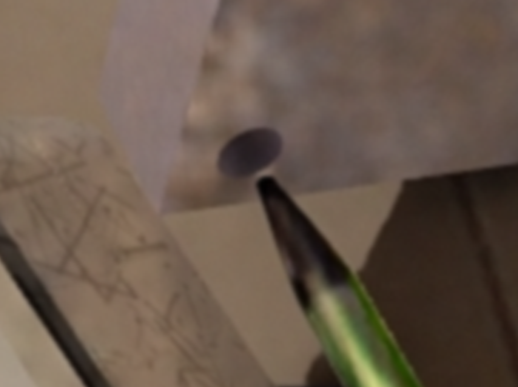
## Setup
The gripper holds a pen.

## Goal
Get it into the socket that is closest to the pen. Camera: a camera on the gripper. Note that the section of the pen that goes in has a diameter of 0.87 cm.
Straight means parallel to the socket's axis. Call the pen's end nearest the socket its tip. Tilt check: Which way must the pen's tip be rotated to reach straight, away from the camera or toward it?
The tip must be rotated 12° away from the camera.
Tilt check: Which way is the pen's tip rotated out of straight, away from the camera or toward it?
The tip is rotated 12° toward the camera.
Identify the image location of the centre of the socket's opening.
(250, 153)
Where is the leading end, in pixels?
(261, 175)
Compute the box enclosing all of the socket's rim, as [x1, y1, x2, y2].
[216, 127, 283, 177]
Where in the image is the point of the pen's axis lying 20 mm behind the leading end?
(323, 283)
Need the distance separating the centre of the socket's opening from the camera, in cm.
24.0 cm
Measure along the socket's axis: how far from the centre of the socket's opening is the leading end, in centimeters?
0.47 cm
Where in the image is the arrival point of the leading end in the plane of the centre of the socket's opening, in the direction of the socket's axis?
(249, 154)
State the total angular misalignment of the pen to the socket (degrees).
12
